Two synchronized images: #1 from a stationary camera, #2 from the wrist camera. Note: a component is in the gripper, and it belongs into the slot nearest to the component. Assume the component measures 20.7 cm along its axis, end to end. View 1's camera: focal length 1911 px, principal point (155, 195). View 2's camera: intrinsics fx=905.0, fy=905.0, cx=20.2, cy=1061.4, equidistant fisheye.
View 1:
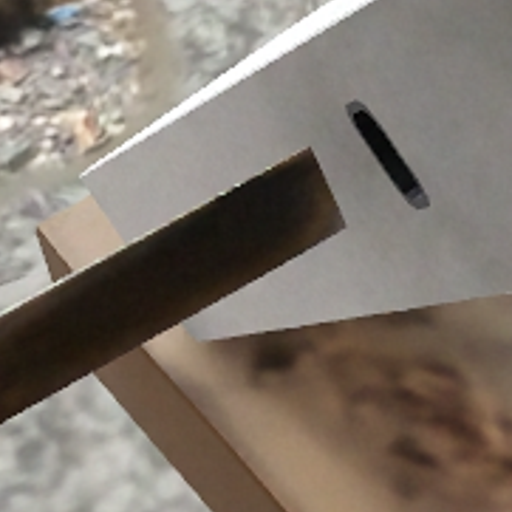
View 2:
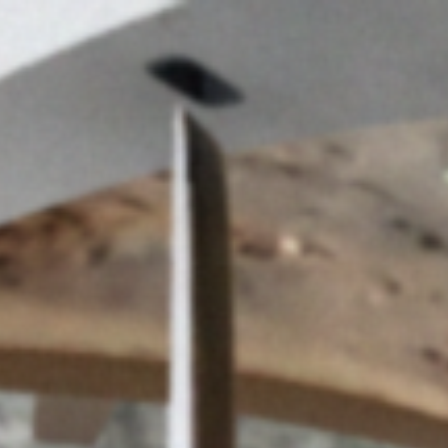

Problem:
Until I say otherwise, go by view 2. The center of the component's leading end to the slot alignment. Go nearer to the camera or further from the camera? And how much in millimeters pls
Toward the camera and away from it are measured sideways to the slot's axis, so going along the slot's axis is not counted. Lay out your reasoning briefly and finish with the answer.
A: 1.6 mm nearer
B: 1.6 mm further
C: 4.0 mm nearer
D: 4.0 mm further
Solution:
View 2: leading end at (200, 126), slot at (195, 82)
View 1: leading end at (327, 186), slot at (387, 155)
Let g be the gap along the axis, d the offset away from view 2's camera, and s the offset to the right in view 2
s ≈ 0.3 mm
In view 2 it looks 5.4 mm out along the axis: 0.84 g + 0.55 d = 5.4
In view 1 it looks -1.0 mm across the axis (down is positive): 0.75 d + 0.66 s = -1.0
Solving: g = 7.5 mm, d = -1.6 mm
=> B

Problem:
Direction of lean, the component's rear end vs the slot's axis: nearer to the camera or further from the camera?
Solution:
nearer
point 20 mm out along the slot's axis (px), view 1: (231, 269)
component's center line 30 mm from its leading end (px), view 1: (70, 329)
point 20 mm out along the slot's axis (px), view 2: (200, 225)
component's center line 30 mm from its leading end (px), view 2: (203, 350)
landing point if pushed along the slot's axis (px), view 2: (198, 76)
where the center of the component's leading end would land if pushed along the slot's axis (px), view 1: (385, 144)

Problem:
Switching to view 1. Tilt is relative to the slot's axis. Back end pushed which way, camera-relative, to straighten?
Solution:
Away from the camera.

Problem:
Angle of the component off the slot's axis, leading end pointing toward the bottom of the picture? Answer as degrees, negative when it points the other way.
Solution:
7

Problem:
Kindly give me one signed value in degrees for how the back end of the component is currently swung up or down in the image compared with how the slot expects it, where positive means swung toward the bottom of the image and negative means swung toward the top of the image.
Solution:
-7°
